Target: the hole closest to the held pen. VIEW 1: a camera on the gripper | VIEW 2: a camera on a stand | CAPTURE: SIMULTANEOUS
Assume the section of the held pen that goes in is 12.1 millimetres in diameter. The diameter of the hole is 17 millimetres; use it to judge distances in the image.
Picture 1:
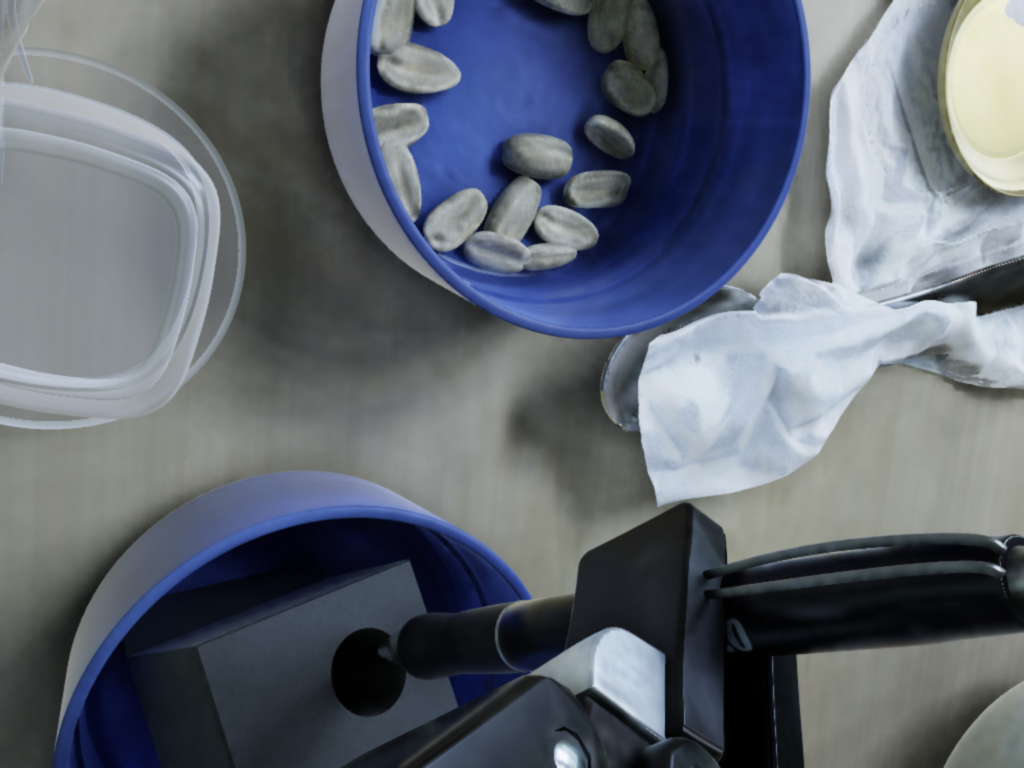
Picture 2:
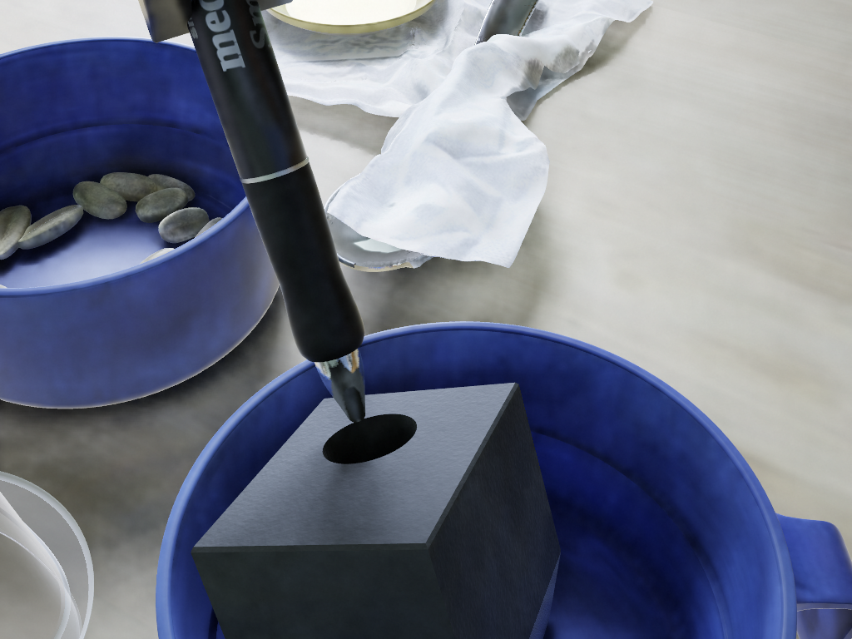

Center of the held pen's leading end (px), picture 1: x=383, y=651
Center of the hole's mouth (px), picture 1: x=369, y=671
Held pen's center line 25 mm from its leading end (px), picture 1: x=452, y=643
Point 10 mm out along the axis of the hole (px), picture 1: x=395, y=669
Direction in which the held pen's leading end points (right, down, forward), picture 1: [-0.59, 0.25, 0.76]
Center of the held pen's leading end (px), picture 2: x=358, y=418
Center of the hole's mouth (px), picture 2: x=369, y=437
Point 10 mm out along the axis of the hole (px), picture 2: x=353, y=387
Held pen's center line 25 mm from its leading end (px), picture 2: x=315, y=290
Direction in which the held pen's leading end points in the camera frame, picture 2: [0.27, 0.90, 0.35]
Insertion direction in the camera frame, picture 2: [0.25, 0.91, 0.34]
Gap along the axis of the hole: 2.3 mm
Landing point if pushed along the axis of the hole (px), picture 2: x=361, y=430
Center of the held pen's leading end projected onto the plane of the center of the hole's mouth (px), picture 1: x=377, y=651
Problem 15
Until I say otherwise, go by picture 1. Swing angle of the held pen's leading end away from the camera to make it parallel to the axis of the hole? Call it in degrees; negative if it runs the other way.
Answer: -1
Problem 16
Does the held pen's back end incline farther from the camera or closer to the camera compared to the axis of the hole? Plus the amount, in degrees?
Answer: 1 deg closer
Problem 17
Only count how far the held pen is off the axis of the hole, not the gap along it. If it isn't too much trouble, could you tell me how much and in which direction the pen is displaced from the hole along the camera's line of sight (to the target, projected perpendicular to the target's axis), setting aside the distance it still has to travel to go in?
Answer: 2.0 mm away from the camera
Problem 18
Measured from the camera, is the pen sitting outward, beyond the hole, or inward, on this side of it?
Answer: Outward
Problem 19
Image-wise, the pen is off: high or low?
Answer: High
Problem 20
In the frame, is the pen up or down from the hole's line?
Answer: It's up from the line in the frame.
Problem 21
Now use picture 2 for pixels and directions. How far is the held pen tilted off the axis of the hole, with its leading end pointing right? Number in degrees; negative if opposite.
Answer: +1
